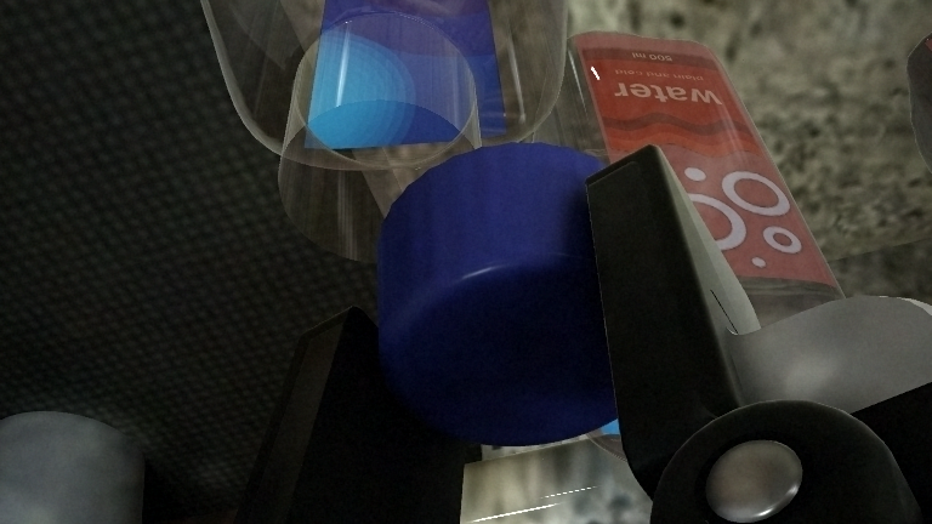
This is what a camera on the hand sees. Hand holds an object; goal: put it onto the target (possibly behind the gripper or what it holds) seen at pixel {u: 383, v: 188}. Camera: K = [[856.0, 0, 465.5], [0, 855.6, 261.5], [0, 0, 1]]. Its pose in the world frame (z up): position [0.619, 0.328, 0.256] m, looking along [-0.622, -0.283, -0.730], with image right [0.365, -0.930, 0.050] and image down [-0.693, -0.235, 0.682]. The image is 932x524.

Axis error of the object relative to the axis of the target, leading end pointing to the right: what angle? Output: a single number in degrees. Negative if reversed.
-0.8

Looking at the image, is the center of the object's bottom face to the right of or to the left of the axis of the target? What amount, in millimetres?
right, 15.0 mm

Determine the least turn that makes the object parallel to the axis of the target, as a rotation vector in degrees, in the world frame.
[-1, 0, 0]

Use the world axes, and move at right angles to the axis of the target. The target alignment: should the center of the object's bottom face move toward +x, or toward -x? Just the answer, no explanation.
-x

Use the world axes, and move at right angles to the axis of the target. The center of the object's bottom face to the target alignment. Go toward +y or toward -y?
+y

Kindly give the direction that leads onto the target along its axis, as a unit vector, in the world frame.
[0.00, 0.00, -1.00]
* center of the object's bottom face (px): [512, 253]
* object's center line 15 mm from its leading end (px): [527, 353]
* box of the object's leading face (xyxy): [376, 142, 647, 342]
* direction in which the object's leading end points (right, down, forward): [-0.06, -0.69, 0.72]
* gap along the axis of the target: 12.6 mm
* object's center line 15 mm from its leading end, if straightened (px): [526, 353]
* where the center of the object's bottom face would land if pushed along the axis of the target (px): [503, 185]
